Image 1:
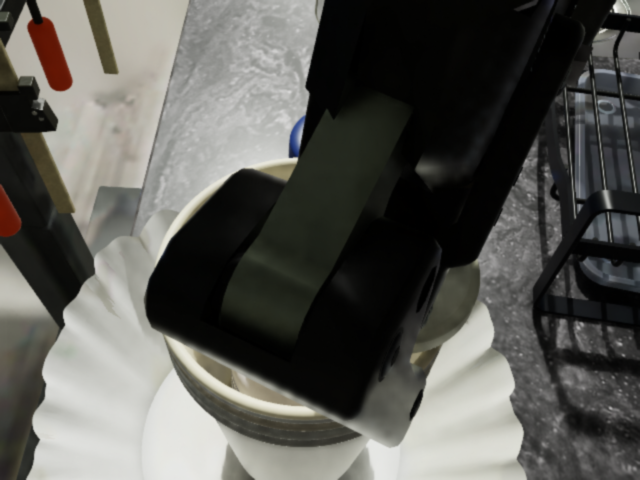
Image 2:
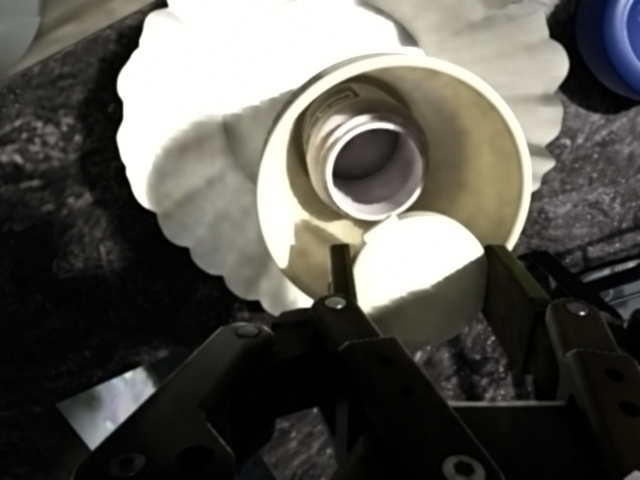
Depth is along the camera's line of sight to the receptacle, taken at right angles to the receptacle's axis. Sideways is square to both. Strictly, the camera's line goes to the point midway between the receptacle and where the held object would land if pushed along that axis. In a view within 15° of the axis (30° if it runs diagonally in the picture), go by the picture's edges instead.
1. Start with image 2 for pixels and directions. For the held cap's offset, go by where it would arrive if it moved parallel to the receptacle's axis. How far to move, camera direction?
24.6 mm toward the camera.
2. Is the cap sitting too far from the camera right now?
Yes
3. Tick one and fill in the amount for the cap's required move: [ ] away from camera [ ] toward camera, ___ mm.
Toward camera, 24.6 mm
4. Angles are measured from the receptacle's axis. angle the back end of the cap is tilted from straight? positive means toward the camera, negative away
+3°
